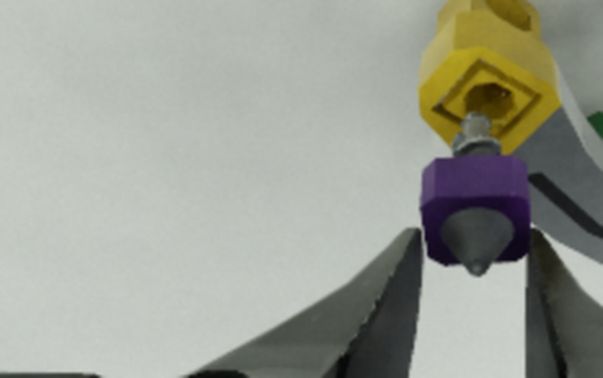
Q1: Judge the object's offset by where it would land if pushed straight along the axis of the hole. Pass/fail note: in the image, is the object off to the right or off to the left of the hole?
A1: Off to the left
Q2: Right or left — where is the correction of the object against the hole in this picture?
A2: Right
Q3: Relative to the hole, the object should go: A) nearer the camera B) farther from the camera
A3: B
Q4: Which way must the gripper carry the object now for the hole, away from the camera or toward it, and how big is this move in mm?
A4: Away from the camera, 3.0 mm.
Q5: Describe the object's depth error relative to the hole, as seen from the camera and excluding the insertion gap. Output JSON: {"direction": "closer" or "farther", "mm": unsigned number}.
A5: {"direction": "closer", "mm": 3.0}
